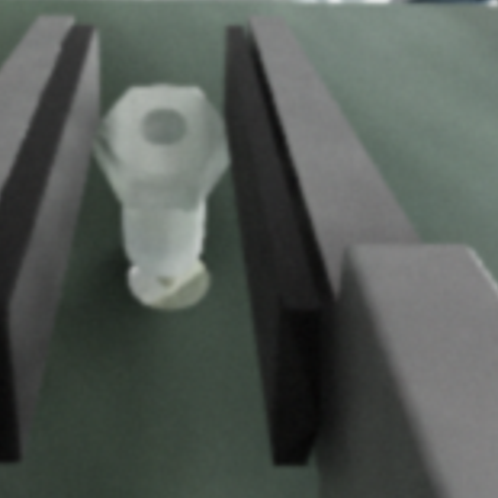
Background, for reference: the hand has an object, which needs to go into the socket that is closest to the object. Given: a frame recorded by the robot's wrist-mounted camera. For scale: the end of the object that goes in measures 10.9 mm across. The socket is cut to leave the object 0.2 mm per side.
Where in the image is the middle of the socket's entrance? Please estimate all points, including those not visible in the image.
[169, 275]
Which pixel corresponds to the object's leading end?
[163, 243]
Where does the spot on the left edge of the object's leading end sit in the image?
[124, 243]
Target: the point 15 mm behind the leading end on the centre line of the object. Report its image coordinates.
[163, 178]
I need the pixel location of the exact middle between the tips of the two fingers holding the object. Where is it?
[160, 68]
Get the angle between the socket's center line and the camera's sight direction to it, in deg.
43 degrees
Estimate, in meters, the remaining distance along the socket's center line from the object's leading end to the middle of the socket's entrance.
0.0021 m
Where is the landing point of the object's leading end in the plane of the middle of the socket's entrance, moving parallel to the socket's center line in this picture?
[163, 254]
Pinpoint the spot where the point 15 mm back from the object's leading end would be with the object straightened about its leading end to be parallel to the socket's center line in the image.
[163, 157]
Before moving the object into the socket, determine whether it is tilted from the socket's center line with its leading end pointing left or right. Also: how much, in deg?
0 degrees
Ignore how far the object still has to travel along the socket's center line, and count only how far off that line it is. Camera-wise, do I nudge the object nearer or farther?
nearer
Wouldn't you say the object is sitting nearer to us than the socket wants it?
No
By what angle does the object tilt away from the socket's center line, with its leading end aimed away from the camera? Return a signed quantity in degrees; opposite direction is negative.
14
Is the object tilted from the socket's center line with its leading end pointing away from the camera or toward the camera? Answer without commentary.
away
